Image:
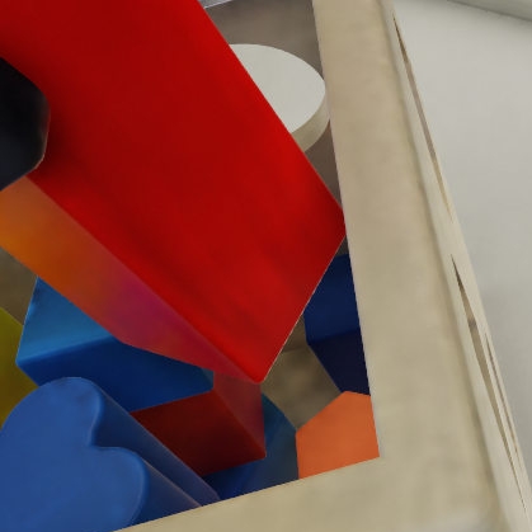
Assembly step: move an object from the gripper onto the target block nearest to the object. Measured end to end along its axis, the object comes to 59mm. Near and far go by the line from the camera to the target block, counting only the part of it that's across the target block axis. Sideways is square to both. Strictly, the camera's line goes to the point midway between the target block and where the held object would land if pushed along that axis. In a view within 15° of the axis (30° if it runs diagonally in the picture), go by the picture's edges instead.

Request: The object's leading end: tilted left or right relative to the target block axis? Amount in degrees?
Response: right, 7°

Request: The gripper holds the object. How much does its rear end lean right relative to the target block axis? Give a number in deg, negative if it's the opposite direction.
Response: -7
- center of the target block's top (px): (351, 444)
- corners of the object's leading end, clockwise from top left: (218, 200), (359, 223), (263, 388), (120, 344)
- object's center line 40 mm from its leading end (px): (37, 77)
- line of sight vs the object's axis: 50°
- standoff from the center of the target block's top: 54.3 mm
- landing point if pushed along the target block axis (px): (352, 443)
